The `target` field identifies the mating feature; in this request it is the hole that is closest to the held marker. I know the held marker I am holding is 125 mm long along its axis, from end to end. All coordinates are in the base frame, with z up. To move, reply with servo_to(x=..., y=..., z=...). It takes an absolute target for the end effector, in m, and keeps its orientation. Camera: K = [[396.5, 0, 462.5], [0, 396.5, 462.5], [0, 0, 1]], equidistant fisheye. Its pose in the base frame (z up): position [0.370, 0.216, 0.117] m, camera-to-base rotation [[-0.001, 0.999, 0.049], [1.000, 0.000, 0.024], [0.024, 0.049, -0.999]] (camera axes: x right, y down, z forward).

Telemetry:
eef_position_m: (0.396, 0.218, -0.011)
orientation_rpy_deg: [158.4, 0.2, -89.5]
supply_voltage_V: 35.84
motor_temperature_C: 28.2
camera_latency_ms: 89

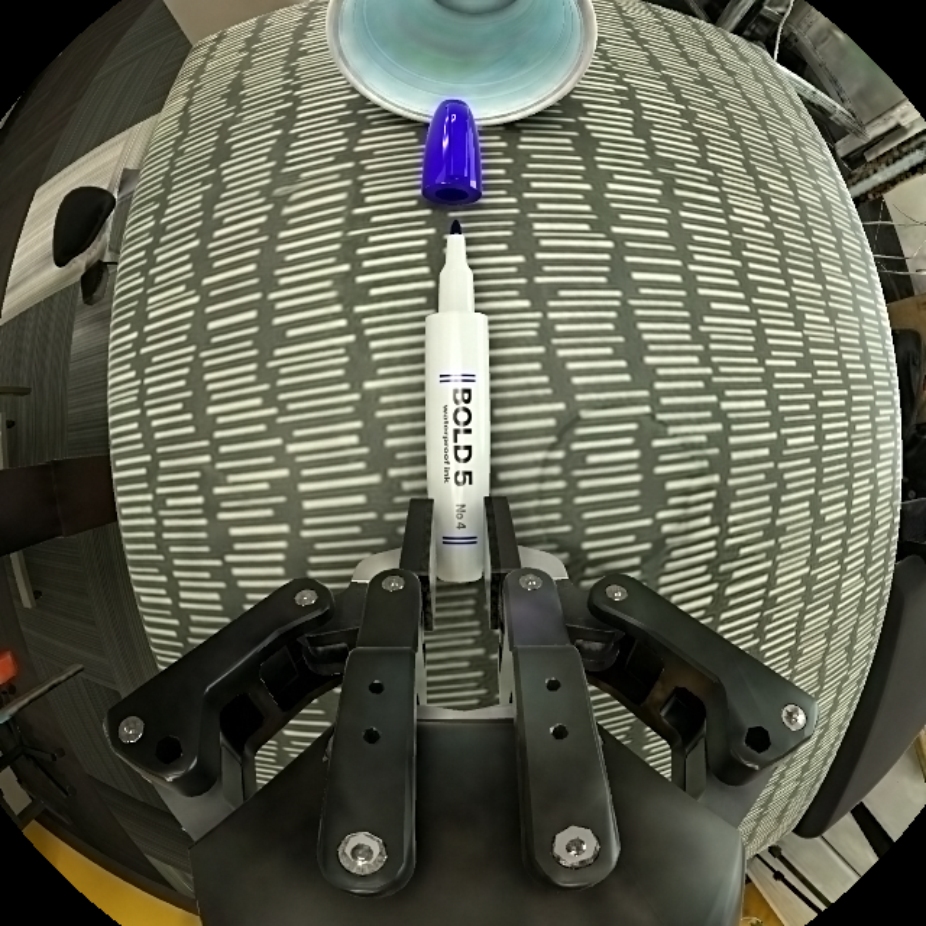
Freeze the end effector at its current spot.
servo_to(x=0.396, y=0.218, z=-0.011)
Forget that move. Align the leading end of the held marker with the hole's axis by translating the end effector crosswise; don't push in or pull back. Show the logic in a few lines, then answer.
Now at (0.396, 0.218, -0.011)
Move by (0.000, -0.002, -0.003)
x: 0.396 + 0.000 = 0.396
y: 0.218 - 0.002 = 0.216
z: -0.011 - 0.003 = -0.014
So: servo_to(x=0.396, y=0.216, z=-0.014)
